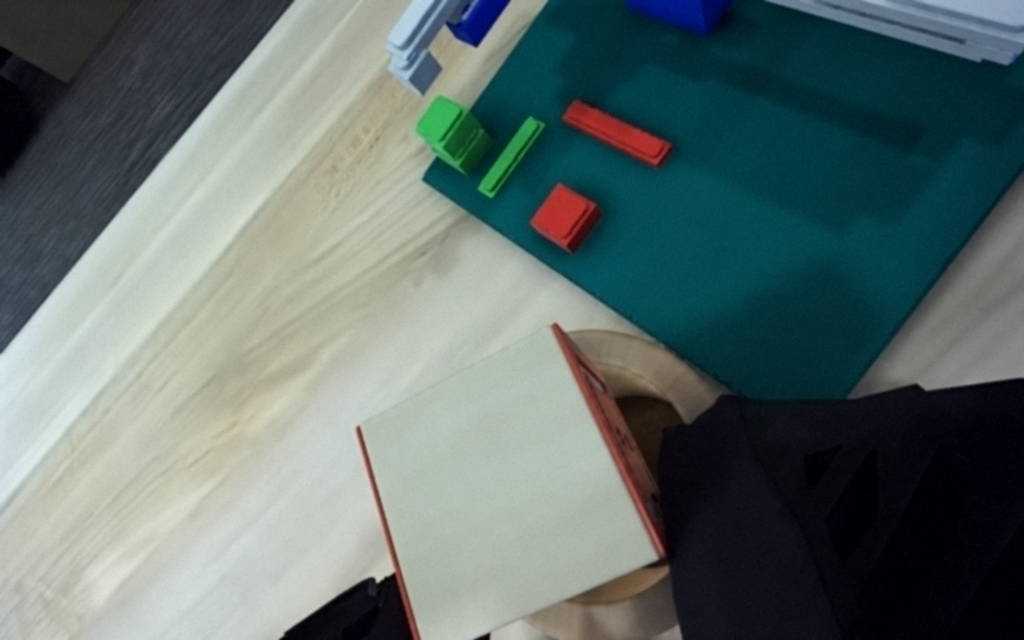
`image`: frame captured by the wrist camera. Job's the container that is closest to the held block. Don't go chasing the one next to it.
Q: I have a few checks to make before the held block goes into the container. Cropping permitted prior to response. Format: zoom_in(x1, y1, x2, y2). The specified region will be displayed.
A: zoom_in(290, 140, 790, 640)
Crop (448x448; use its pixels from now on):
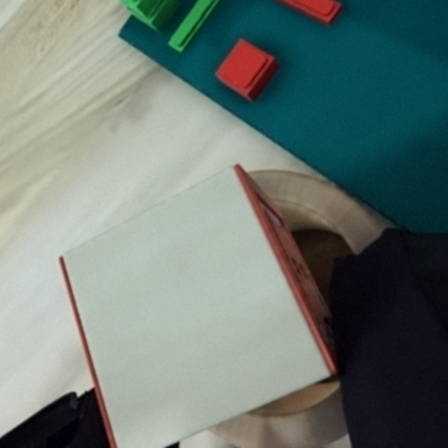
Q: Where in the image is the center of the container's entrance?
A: [260, 300]
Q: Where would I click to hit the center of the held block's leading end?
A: [236, 311]
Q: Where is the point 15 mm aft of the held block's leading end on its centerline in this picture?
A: [212, 309]
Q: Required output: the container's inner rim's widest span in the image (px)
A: 217
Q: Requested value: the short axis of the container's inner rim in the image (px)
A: 200
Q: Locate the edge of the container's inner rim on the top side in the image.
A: [258, 198]
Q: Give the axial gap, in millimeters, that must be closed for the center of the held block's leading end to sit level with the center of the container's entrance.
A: 17 mm
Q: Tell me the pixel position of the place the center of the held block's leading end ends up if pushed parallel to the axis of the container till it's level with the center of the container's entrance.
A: [264, 310]
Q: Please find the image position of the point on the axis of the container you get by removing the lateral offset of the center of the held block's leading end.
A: [232, 299]
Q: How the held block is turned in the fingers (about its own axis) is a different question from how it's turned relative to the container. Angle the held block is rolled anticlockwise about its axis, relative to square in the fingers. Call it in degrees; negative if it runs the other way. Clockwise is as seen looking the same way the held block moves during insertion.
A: 0
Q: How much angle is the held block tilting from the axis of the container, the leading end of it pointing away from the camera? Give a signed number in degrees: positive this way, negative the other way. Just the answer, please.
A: 5
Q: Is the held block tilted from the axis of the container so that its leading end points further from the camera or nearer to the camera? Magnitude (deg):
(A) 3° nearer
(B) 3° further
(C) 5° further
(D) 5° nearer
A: C
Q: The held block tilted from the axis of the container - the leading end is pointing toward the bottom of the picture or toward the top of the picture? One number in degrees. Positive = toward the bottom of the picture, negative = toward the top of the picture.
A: 1
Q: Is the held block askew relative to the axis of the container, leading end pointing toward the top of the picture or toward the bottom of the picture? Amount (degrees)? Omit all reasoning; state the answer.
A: 1° down
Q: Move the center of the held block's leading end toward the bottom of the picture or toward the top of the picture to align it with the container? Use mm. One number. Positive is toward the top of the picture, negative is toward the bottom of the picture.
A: 2
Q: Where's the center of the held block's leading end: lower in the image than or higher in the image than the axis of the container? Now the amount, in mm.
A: 2 mm lower
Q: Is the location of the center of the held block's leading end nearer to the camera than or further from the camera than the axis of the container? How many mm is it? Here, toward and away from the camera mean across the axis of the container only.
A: 1 mm nearer
